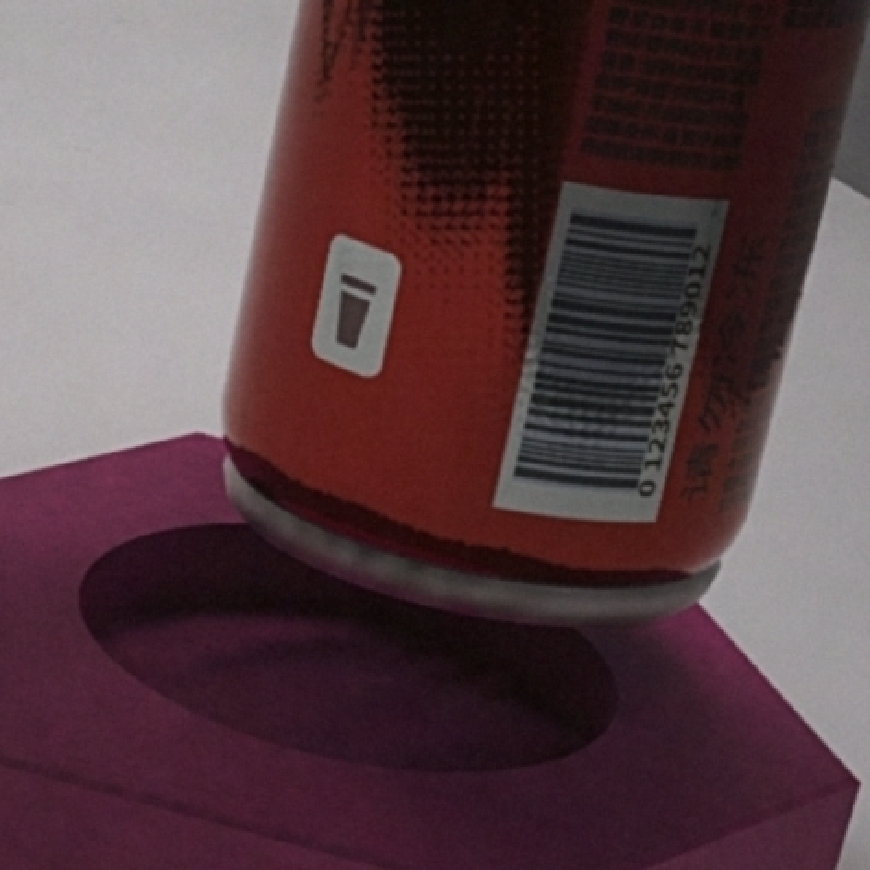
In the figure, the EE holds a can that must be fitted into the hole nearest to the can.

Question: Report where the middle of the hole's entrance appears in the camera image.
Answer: (349, 641)
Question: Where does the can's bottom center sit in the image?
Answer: (466, 536)
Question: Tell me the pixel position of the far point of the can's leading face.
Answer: (480, 467)
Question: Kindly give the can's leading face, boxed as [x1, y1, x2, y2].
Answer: [223, 451, 709, 631]
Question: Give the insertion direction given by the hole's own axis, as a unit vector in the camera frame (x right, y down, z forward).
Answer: [-0.19, 0.89, 0.42]
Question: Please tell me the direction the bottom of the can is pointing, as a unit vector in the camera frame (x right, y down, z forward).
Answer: [-0.18, 0.92, 0.35]
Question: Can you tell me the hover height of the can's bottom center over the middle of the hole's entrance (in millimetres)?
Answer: 11.8
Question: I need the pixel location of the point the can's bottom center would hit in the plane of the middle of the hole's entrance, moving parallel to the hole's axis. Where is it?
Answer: (443, 635)
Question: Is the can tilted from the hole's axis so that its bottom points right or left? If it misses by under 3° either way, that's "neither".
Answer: neither
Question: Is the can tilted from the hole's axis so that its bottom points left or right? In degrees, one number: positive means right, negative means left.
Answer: 1
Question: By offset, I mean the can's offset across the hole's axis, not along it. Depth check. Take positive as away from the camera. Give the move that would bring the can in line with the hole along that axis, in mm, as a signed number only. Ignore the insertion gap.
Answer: -7.2
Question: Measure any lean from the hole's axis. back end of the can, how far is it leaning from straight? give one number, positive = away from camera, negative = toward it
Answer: +4°
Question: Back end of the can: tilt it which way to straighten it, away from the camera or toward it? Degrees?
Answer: Toward the camera, 4°
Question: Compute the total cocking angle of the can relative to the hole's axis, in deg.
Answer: 5
